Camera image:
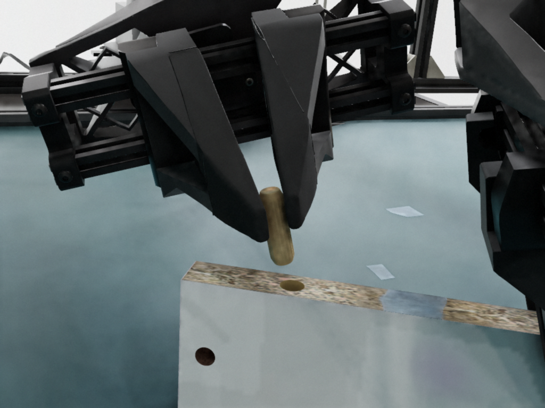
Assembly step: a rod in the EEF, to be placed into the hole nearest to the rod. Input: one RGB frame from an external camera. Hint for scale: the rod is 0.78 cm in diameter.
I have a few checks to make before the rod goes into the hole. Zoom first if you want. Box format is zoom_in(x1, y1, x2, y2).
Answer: zoom_in(210, 170, 360, 320)
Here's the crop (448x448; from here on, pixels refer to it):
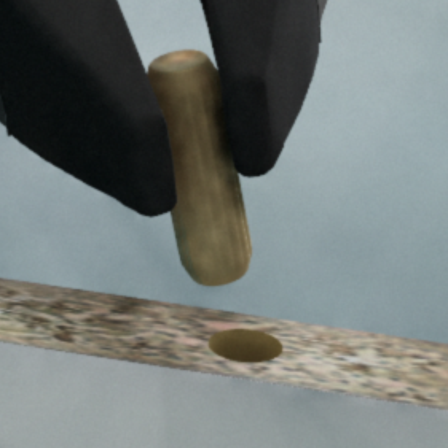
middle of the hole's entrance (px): (245, 346)
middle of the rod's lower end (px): (220, 273)
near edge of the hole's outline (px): (244, 363)
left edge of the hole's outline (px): (207, 342)
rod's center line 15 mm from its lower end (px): (195, 146)
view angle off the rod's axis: 64 degrees
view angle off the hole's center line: 63 degrees
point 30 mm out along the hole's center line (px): (270, 84)
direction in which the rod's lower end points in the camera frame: [0.18, 0.91, 0.37]
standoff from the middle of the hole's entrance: 8 mm
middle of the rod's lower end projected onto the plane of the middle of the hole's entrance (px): (214, 338)
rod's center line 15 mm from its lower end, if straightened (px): (232, 143)
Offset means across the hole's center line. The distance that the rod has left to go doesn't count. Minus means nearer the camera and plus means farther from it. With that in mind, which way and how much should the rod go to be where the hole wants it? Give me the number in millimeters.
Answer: -1 mm
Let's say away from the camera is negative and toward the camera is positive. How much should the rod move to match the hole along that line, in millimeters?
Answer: +1 mm
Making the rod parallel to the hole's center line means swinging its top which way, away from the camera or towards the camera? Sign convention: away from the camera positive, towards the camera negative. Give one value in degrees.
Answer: 3
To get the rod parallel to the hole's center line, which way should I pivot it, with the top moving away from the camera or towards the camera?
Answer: away
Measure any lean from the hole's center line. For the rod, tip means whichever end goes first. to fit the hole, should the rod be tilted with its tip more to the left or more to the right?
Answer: left
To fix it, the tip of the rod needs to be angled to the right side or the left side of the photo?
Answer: It needs to be angled to the left side.
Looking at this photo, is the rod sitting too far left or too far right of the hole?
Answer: It's sitting too far left.
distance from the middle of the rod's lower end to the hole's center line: 4 mm
